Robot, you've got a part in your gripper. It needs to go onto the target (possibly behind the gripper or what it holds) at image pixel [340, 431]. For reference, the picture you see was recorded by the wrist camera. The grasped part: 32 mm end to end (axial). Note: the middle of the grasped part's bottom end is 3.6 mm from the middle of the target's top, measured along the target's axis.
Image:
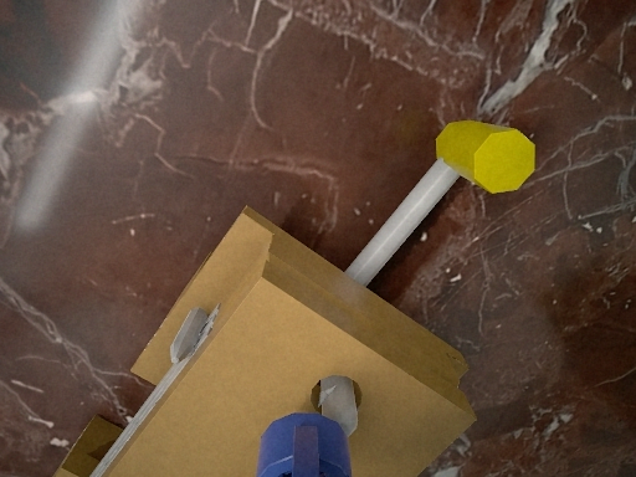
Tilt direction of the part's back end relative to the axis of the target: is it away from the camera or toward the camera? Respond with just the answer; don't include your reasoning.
away
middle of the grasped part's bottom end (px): [304, 443]
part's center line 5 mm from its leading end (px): [304, 461]
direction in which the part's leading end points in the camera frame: [-0.02, -0.41, 0.91]
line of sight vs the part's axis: 49 degrees
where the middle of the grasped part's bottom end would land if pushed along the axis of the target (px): [304, 432]
